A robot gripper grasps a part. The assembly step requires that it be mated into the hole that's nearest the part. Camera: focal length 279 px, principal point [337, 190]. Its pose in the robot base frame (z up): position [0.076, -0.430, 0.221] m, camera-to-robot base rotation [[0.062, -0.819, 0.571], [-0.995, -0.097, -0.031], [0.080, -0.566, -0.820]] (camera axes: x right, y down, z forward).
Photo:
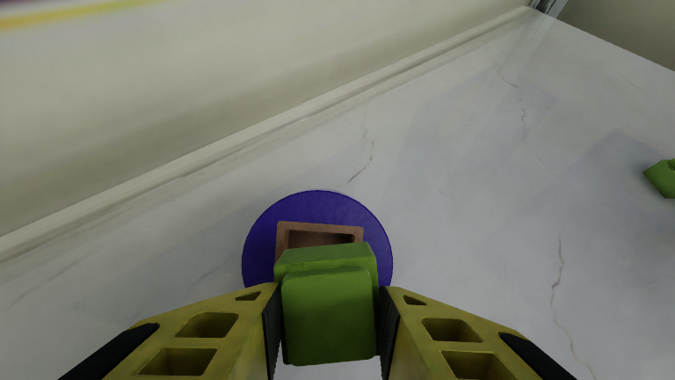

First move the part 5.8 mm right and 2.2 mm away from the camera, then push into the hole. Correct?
Not yet. That move goes the wrong way. Twist the part 9.7° clockwise, as seen from its back end. Shift the part 5.8 mm left and 2.2 mm away from the camera. Then slide it straight in.
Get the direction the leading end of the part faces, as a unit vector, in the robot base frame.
[0.61, -0.01, -0.79]
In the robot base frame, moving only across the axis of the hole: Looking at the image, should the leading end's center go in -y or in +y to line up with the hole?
+y
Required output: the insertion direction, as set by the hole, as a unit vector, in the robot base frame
[0.61, 0.00, -0.79]
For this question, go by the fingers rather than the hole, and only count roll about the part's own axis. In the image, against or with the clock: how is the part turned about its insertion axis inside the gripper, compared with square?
against the clock
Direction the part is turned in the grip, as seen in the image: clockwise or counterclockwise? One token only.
counterclockwise
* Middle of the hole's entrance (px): [317, 266]
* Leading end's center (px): [329, 286]
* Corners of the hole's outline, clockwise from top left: [285, 229], [355, 234], [349, 302], [280, 297]
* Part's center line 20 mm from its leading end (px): [329, 312]
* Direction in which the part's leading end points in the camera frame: [-0.02, -0.05, 1.00]
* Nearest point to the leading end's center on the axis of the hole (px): [314, 291]
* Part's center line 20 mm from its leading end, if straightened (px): [329, 312]
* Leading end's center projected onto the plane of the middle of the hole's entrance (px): [330, 262]
